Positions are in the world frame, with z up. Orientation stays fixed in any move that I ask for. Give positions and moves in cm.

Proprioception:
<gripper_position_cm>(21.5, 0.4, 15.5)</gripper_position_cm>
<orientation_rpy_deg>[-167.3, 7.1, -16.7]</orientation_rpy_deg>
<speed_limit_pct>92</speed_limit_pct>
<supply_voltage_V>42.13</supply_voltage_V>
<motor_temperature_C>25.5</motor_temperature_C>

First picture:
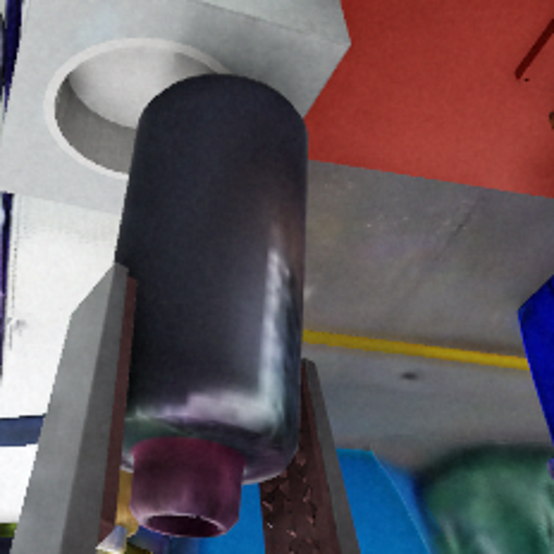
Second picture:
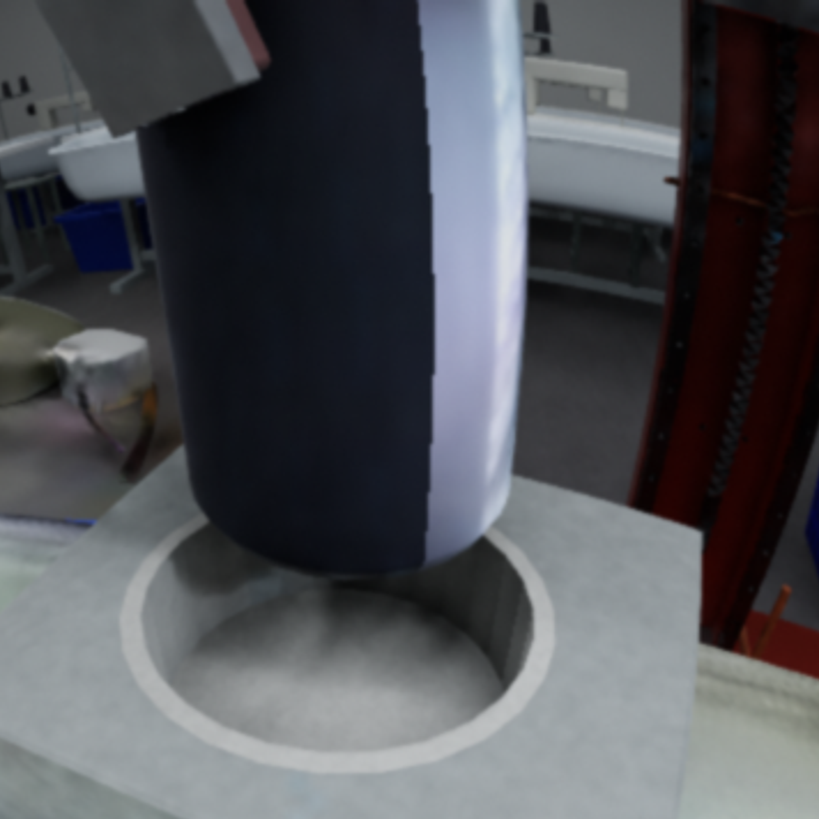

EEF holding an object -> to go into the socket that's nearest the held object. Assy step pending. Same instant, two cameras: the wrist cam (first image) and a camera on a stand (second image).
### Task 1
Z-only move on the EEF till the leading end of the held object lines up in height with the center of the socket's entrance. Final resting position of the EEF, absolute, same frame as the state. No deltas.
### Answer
(21.5, 0.4, 15.0)
